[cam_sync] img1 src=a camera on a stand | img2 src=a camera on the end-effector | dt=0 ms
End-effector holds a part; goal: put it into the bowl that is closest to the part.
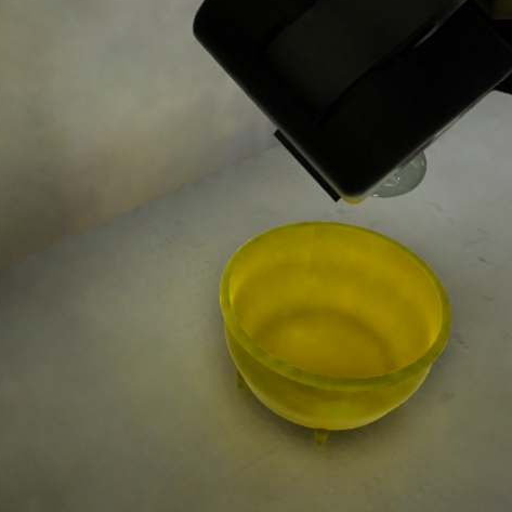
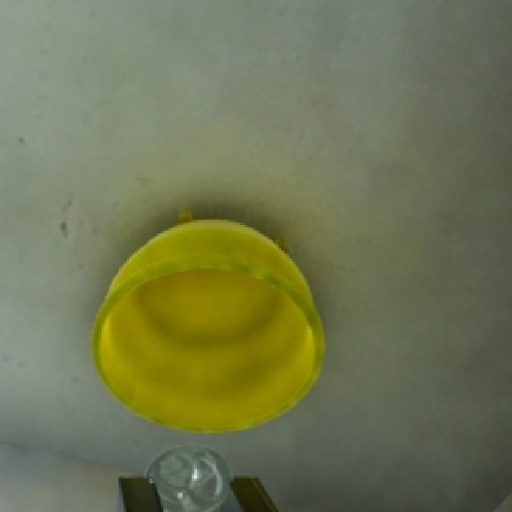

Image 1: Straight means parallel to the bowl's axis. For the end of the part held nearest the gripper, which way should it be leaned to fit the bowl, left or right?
right

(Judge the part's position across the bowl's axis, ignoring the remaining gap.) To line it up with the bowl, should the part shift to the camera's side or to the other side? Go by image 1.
the other side

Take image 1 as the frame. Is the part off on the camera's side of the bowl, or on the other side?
the camera's side

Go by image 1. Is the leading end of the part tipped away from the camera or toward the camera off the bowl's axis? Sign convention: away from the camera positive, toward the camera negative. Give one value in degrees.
10

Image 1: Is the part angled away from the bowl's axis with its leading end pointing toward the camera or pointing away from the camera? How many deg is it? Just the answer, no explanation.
Away, 10 degrees
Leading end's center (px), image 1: (379, 173)
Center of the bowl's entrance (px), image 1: (333, 294)
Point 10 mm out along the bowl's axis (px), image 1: (337, 266)
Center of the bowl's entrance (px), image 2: (203, 356)
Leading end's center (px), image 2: (186, 468)
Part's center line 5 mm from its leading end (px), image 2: (189, 486)
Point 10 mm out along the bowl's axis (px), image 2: (201, 383)
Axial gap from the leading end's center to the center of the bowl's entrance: 42 mm
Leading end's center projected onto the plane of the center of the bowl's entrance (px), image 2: (198, 339)
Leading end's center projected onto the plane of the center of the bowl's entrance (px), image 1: (354, 301)

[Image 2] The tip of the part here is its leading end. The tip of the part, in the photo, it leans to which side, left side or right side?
left

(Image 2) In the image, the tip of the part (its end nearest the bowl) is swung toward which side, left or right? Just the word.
left
